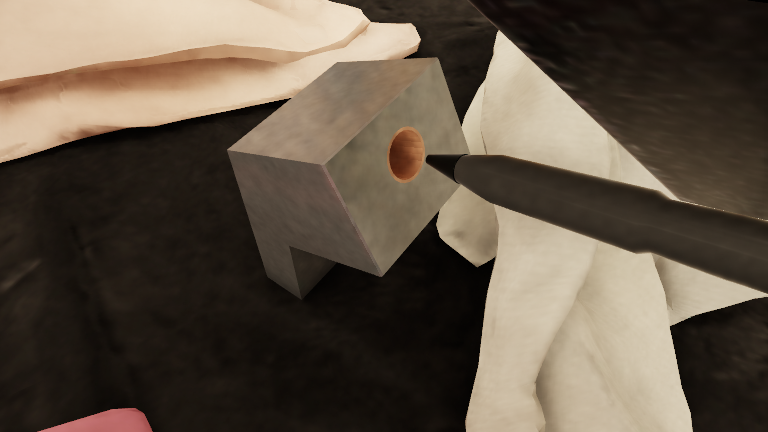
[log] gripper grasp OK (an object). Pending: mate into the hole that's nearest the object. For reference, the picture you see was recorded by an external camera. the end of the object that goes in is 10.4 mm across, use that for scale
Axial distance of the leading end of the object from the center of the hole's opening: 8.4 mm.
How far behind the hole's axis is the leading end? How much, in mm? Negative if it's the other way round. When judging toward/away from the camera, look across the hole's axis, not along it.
-1.8
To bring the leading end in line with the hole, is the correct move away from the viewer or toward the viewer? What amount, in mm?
1.8 mm away
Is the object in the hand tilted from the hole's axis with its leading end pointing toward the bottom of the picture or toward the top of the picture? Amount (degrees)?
7° up
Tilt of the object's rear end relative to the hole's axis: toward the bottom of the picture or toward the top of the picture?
down
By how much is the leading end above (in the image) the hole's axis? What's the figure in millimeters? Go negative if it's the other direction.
-0.4
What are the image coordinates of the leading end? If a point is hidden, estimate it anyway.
(428, 159)
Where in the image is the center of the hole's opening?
(406, 155)
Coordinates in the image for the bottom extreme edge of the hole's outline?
(403, 180)
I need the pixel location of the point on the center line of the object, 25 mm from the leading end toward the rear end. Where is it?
(523, 186)
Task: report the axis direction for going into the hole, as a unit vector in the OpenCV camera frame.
[-0.71, -0.16, 0.68]
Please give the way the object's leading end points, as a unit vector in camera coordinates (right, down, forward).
[-0.68, -0.28, 0.67]
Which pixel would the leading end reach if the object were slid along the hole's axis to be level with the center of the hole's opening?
(401, 155)
